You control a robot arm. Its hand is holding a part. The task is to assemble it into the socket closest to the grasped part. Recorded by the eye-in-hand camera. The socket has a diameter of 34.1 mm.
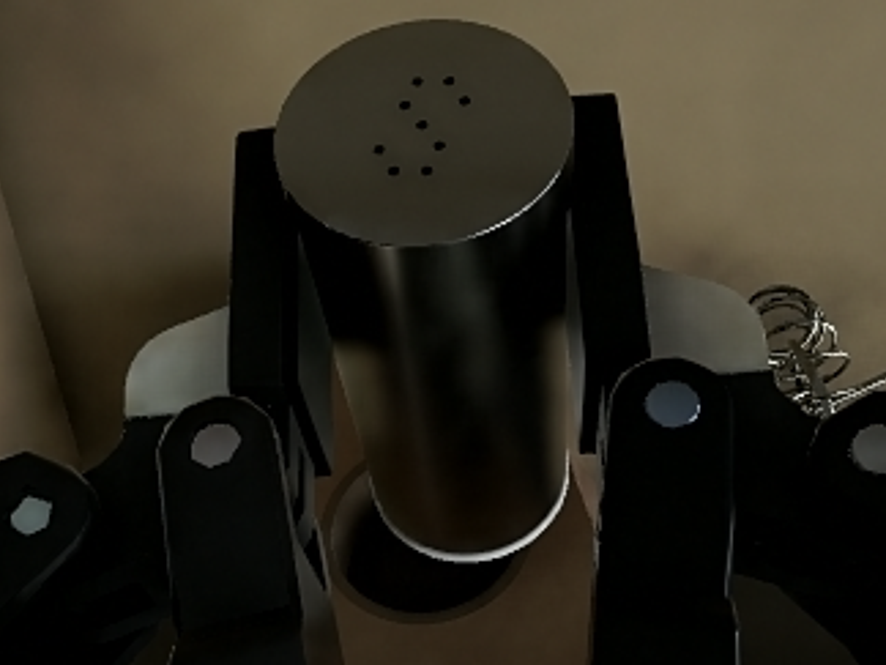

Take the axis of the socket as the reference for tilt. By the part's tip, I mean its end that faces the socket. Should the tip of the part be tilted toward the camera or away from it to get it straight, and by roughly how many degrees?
Toward the camera, 6°
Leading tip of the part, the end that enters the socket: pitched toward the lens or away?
Away
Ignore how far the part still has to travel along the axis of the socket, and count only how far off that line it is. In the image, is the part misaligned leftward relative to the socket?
No
